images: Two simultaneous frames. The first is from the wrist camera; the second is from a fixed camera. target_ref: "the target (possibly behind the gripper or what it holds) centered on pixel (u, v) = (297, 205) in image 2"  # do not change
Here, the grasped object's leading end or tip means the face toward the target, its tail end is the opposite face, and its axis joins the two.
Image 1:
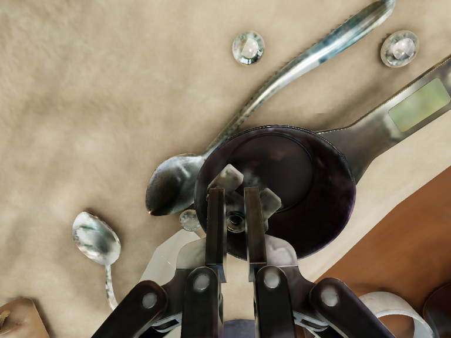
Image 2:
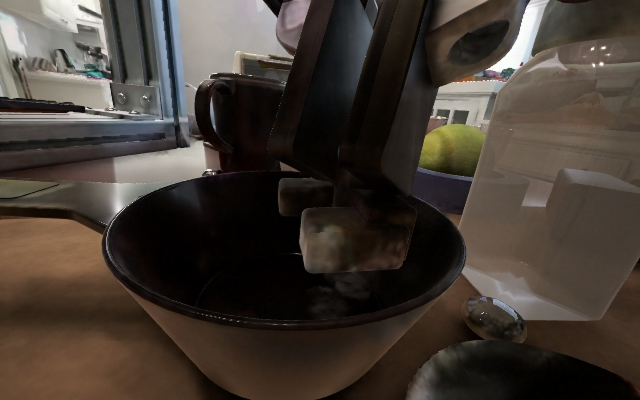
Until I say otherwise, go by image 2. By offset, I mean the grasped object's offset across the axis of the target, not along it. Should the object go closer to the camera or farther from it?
Farther

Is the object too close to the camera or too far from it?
Too close

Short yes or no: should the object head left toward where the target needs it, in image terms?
Yes

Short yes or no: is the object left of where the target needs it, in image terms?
No

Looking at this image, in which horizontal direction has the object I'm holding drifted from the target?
To the right.
